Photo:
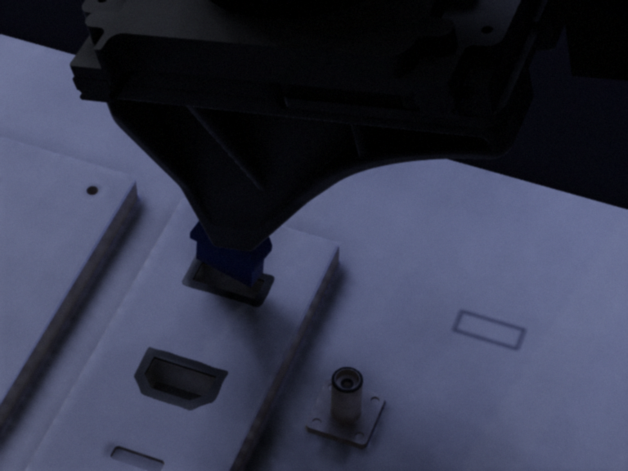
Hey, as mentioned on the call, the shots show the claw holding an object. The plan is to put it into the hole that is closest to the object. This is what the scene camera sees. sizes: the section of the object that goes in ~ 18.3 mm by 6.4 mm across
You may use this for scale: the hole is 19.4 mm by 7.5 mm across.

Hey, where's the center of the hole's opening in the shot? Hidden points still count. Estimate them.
x=228, y=280
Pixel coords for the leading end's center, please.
x=229, y=265
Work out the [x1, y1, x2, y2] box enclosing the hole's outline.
[191, 260, 265, 299]
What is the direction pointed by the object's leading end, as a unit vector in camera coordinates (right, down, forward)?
[-0.08, 0.64, 0.77]
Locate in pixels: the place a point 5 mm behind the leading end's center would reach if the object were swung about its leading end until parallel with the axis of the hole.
x=228, y=254
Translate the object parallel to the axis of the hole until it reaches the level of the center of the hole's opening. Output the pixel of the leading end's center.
x=230, y=281
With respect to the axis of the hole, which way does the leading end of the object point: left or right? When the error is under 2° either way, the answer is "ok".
Left
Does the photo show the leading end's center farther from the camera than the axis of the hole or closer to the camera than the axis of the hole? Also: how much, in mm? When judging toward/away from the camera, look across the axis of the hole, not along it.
1 mm closer
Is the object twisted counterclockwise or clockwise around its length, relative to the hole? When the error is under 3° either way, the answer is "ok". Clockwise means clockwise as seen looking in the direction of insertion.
Clockwise
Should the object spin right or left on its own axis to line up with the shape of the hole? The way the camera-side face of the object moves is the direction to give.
Right
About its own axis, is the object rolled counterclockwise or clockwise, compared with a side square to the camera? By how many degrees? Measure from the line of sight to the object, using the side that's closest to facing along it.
30° clockwise
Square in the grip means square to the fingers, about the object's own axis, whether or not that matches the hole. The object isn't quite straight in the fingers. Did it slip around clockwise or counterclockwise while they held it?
It slipped around clockwise, 10 degrees.
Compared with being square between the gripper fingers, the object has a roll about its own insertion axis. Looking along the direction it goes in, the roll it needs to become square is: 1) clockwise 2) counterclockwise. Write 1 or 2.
2
